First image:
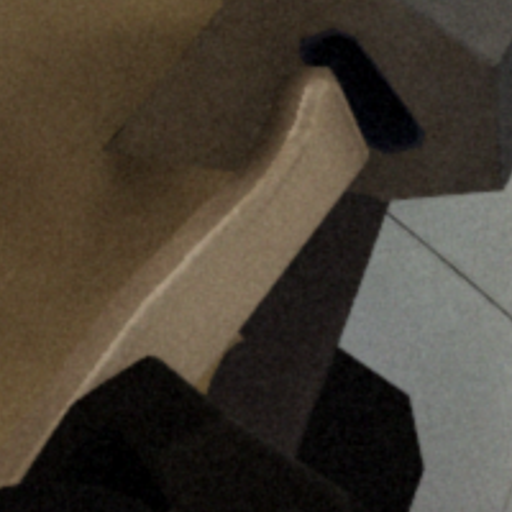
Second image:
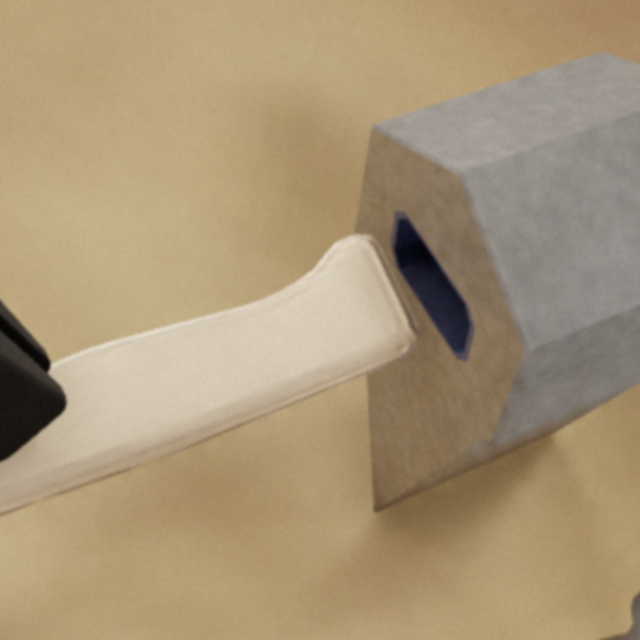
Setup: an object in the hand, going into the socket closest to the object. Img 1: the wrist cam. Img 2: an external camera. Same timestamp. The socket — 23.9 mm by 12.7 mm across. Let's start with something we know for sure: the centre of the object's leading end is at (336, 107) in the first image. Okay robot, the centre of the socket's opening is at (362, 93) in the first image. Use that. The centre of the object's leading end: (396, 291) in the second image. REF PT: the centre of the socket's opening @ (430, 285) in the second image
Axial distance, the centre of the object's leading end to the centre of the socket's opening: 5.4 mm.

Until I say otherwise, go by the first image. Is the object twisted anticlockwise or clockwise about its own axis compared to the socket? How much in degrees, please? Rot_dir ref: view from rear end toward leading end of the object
clockwise, 17°
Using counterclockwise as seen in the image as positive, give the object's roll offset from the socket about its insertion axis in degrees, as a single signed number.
-17
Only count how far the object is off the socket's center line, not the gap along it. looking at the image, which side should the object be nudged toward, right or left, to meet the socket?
right
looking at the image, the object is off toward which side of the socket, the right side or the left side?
the left side
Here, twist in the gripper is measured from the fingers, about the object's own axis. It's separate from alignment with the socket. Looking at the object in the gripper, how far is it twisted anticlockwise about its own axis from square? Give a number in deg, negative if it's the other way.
-15
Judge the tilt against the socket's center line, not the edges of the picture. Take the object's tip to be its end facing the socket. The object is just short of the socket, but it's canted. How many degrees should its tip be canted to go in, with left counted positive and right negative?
+4°
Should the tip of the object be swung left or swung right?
It should be swung left.
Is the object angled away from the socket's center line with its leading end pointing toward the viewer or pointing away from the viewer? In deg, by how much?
toward, 2°
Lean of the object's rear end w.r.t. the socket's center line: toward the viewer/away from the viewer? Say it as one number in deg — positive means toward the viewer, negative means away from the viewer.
-2
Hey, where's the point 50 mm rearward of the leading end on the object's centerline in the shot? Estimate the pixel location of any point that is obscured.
(149, 336)
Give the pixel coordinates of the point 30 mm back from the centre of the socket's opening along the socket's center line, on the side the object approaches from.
(271, 224)
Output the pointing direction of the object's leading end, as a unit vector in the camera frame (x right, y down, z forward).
[0.62, -0.75, 0.26]
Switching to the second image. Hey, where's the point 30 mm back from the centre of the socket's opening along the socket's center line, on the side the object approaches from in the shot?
(265, 348)
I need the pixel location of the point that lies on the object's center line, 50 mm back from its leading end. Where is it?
(103, 402)
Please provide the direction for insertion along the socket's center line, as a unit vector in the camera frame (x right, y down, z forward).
[0.86, -0.33, 0.38]
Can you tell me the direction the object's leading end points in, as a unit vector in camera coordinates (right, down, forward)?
[0.89, -0.34, 0.31]
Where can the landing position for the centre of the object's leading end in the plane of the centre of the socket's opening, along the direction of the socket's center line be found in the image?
(424, 280)
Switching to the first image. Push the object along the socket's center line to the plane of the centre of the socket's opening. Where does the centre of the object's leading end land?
(351, 86)
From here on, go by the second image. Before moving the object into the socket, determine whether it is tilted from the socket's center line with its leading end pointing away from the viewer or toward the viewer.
toward
